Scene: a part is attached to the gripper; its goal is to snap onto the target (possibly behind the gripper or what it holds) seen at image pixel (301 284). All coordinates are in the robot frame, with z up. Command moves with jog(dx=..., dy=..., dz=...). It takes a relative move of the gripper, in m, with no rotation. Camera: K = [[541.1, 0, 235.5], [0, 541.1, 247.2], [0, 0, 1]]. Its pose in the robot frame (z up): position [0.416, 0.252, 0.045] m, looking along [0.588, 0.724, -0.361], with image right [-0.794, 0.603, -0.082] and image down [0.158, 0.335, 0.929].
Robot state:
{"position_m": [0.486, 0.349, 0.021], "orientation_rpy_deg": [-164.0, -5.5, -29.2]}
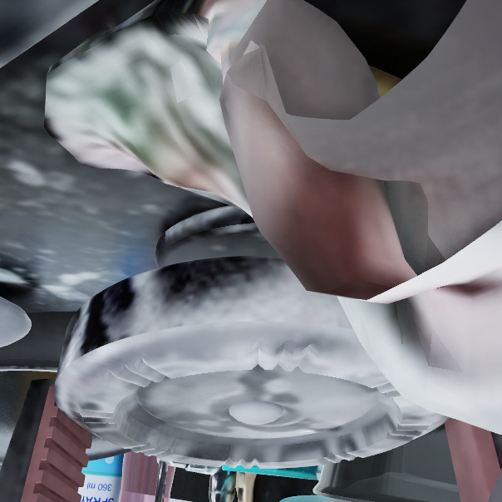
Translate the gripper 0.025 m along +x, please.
jog(dx=0.025, dy=0.000, dz=0.000)
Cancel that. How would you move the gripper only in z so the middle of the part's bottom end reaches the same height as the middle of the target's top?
jog(dx=0.000, dy=0.000, dz=-0.020)
